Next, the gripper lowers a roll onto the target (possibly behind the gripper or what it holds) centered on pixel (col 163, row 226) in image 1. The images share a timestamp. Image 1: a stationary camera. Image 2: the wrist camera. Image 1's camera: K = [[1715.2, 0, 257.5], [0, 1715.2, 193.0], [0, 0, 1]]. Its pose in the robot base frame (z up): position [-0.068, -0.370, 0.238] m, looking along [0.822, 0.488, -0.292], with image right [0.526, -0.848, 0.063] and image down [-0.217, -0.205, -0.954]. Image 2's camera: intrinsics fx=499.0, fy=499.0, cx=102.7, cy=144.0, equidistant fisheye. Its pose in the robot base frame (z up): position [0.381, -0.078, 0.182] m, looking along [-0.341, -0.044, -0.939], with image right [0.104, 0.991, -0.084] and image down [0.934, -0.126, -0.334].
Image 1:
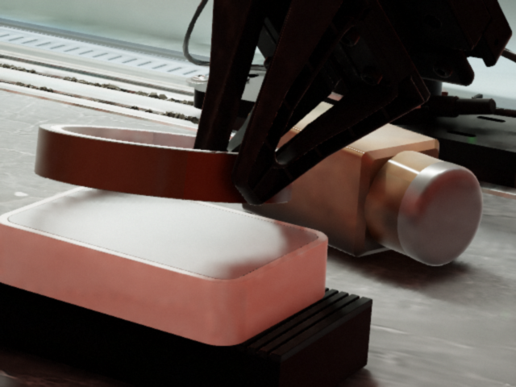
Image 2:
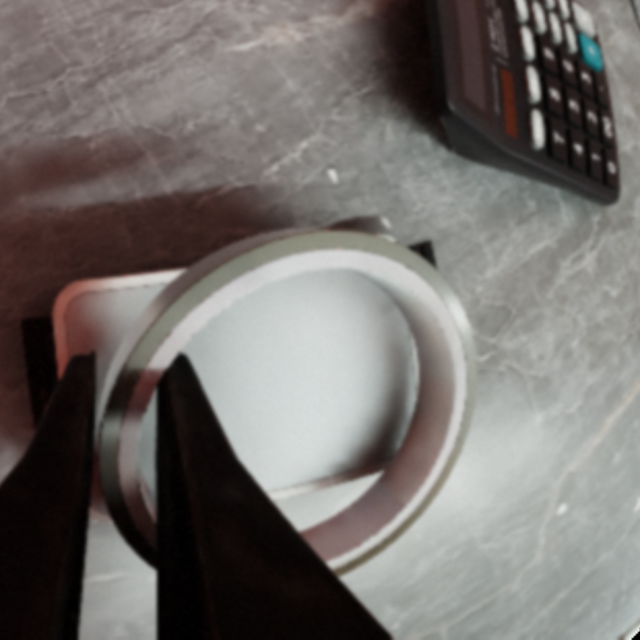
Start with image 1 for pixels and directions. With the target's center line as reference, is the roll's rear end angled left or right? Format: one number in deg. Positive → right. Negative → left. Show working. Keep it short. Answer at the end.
Leading end at (163, 185)
10 mm back along its center line: (166, 157)
If it were straight, that would be at (164, 158)
The difference has a component of 1.7 px right
At about 2.86 px/mm, that's 1.7 / 2.86 = 0.6 mm
Its rear end leans asin(0.6 / 10) = 3° that way, so its leading end points left
=> 3
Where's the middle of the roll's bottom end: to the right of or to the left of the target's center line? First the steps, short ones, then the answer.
Leading end at (163, 185), target at (163, 226)
Gap along the axis ≈ 12.5 mm
Pushed straight on, it lands at (161, 219)
Its miss has a component of 1.7 px left
Scale that way ≈ 2.85 px/mm
Offset = 1.7 / 2.85 = 0.6 mm
=> Left
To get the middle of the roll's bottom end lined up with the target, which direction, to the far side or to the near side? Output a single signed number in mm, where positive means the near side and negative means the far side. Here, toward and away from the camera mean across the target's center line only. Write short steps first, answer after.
Image 1: leading end at (163, 185), target at (163, 226)
Image 2: leading end at (289, 414), target at (255, 386)
Let g be the gap along the axis, d the offset away from image 1's camera, and s the offset to the right in image 1
s ≈ -0.6 mm
In image 1 it looks 14.5 mm out along the axis: 0.95 g + 0.31 d = 14.5
In image 2 it looks 11.2 mm out along the axis: 0.26 g + 0.94 d - 0.24 s = 11.2
Solving: g = 12.6 mm, d = 8.3 mm
=> 8.3
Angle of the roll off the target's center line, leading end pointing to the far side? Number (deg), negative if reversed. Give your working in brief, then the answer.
If it were straight, the roll would be seen about 73° from end-on
It's seen about 85° from end-on
Its rear end leans 85 - 73 = 12° to the far side, so its leading end points to the near side
=> -12
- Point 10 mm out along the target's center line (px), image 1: (164, 199)
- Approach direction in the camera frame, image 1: [-0.06, 0.95, 0.29]
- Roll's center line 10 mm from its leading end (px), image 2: (304, 430)
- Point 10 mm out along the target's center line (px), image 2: (263, 391)
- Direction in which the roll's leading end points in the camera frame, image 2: [0.00, 0.15, 0.99]
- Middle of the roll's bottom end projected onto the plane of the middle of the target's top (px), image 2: (276, 406)
